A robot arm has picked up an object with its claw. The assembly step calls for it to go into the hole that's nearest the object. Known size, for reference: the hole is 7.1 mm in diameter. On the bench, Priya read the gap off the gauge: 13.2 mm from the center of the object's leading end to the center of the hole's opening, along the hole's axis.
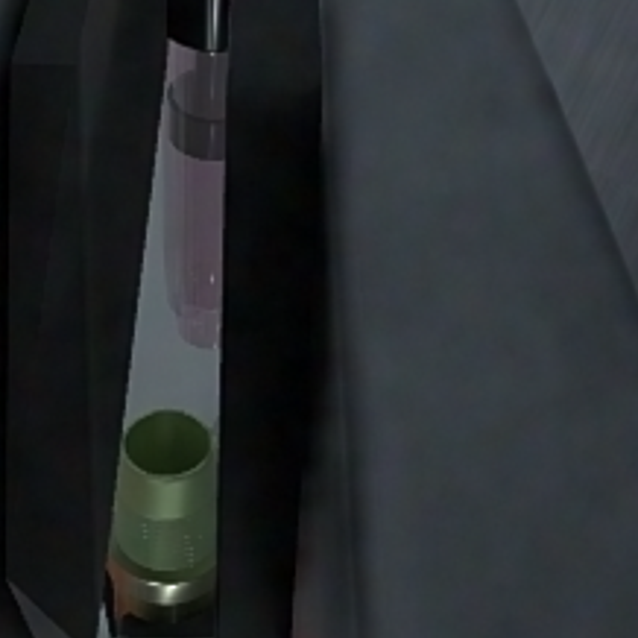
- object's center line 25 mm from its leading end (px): [213, 72]
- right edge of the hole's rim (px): [210, 442]
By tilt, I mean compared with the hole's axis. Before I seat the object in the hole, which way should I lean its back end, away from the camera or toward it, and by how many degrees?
Away from the camera, by 6 degrees.
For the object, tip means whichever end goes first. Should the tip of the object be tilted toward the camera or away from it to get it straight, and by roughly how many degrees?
Toward the camera, 6°
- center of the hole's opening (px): [167, 442]
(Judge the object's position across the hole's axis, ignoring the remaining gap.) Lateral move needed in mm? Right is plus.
-3.5 mm
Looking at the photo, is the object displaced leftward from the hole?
No
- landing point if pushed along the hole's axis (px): [209, 446]
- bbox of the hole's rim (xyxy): [124, 411, 209, 475]
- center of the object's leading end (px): [210, 323]
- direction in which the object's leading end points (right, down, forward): [-0.02, 0.84, 0.54]
